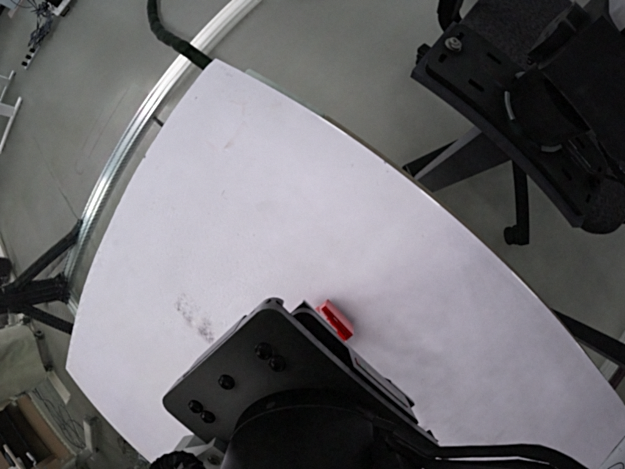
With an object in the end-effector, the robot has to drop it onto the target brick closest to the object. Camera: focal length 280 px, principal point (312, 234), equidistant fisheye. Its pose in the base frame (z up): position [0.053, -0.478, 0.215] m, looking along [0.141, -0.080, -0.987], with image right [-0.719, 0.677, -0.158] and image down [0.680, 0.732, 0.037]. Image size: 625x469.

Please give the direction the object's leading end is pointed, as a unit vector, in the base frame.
[0.11, -0.14, -0.98]

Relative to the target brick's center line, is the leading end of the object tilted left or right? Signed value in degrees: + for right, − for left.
-10

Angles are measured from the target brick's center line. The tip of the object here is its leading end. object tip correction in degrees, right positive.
10

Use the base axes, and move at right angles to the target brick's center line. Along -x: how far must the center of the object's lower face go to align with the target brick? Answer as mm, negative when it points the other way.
2.0

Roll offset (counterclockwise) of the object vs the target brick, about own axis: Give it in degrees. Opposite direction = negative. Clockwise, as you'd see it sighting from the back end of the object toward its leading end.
-6

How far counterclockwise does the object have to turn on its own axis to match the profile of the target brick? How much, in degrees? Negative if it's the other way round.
6

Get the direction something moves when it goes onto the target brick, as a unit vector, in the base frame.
[0.00, 0.00, -1.00]

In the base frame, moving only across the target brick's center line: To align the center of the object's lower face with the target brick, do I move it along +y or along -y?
+y

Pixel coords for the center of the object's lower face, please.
(314, 334)

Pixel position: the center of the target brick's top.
(323, 334)

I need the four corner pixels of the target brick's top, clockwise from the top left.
(296, 331), (324, 308), (351, 335), (322, 357)

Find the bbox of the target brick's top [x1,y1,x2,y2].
[296, 308, 351, 357]

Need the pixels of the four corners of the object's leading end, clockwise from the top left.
(283, 330), (318, 305), (345, 337), (310, 360)

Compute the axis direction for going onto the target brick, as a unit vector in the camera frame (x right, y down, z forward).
[0.16, -0.04, 0.99]

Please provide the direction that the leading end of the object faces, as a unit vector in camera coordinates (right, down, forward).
[-0.02, -0.06, 1.00]

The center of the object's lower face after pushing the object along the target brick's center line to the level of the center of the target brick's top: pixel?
(316, 330)
